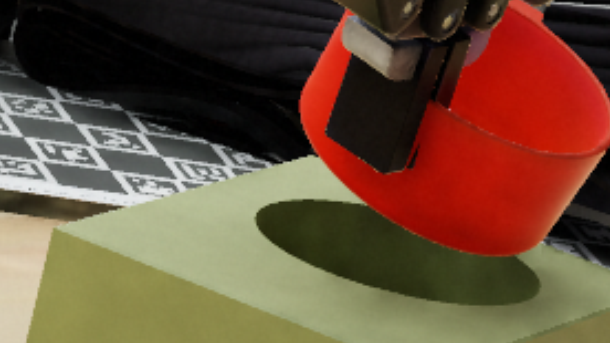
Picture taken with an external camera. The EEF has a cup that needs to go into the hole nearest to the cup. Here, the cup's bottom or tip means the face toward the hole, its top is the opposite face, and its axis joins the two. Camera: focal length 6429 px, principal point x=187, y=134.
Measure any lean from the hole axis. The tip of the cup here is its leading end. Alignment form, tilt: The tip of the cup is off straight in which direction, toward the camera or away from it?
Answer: The tip is off straight by 12.3° away from the camera.

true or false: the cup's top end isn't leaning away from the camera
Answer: true

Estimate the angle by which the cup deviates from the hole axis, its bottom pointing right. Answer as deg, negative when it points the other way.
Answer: -15.7

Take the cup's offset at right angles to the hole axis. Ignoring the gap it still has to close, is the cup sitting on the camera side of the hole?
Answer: No

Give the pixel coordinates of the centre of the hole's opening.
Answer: x=397, y=251

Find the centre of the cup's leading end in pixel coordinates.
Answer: x=420, y=169

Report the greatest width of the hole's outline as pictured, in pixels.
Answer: 292 px

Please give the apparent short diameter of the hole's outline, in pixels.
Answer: 80 px

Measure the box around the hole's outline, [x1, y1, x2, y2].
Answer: [254, 199, 540, 305]

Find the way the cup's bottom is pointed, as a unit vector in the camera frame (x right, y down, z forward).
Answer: [-0.46, 0.76, 0.46]

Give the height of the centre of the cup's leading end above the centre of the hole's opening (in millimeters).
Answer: 19.7 mm

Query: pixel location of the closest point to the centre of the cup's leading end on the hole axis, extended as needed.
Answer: x=416, y=177

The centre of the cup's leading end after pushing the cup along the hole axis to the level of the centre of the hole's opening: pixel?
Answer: x=401, y=243
